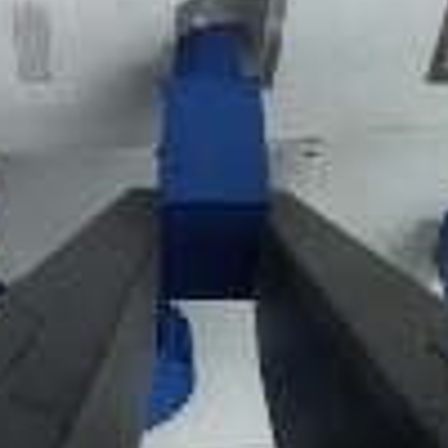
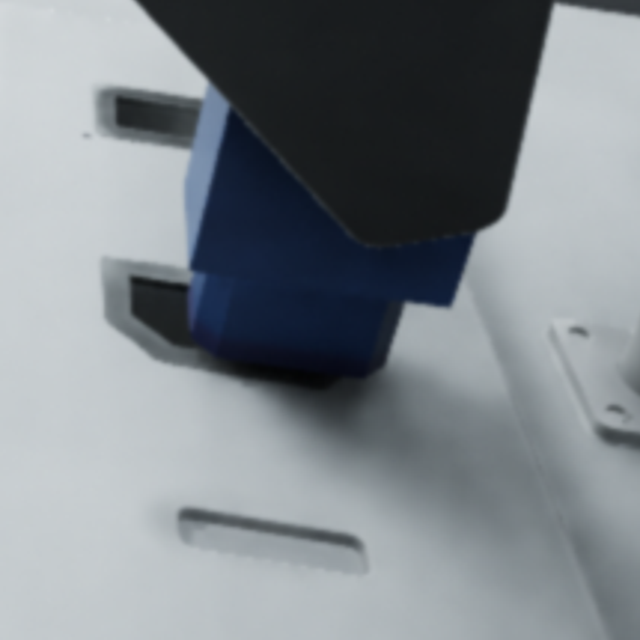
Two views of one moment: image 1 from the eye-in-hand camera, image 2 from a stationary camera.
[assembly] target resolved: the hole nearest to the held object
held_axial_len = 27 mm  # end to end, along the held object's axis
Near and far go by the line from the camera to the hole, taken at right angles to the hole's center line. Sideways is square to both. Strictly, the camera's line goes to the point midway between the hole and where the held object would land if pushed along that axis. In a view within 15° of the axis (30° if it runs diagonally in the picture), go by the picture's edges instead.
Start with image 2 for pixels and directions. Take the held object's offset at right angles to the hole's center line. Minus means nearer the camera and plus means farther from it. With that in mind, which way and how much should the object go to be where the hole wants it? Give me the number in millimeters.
+2 mm
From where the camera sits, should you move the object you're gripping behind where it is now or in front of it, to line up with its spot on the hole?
Behind
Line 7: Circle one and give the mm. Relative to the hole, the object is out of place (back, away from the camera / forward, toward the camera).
Forward, toward the camera, 2 mm
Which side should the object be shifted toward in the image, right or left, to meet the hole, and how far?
Left, 5 mm
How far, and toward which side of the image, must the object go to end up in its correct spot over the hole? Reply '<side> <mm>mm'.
left 5mm
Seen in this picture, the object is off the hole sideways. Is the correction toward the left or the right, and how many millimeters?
Toward the left, 5 mm
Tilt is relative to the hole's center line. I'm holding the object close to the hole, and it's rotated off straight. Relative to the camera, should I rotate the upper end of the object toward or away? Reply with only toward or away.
away
